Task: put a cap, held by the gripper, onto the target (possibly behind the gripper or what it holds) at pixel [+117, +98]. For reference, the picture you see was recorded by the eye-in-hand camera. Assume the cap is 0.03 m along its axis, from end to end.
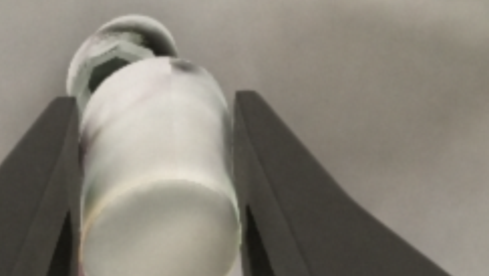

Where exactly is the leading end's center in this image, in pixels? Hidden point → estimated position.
(154, 122)
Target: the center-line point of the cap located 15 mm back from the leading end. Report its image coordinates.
(157, 178)
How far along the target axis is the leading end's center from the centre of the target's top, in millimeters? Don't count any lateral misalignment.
Can't tell exactly when looking along the axis: about 21 to 37 mm. A look from the side would help.
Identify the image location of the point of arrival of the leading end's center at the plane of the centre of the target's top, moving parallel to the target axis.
(154, 98)
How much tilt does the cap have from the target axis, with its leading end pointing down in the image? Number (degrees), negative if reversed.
-18
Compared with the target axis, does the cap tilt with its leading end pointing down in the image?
No
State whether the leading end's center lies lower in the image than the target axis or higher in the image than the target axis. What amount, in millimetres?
0.0 mm
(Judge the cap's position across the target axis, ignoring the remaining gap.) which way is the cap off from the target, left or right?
right
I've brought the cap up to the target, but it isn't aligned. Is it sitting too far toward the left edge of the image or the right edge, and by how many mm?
The right edge, 6.5 mm
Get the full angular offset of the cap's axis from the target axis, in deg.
18
